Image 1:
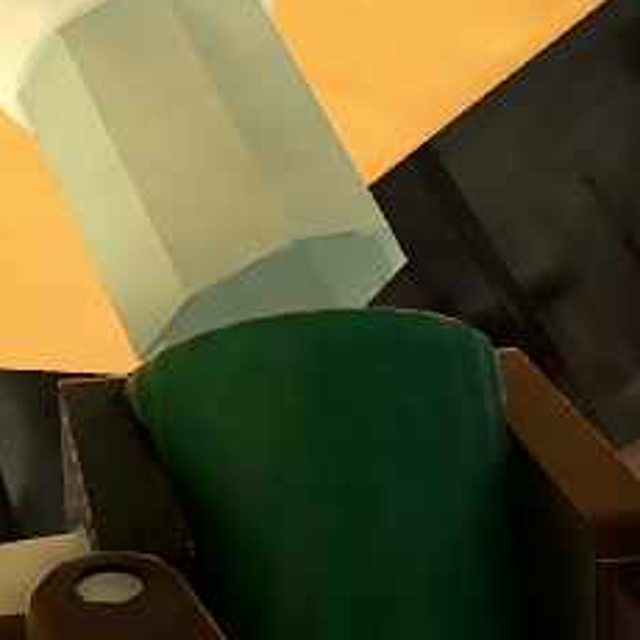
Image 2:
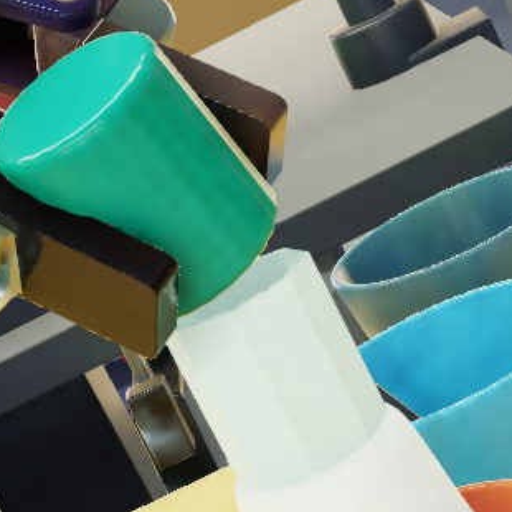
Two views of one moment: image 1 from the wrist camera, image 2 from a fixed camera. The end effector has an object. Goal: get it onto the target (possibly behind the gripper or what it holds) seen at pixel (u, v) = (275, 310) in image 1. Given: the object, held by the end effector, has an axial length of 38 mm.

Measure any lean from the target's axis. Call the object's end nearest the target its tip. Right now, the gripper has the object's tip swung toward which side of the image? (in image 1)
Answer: Right
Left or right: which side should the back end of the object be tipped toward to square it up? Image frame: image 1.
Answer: Right
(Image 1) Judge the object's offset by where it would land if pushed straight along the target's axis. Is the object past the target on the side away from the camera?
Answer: No
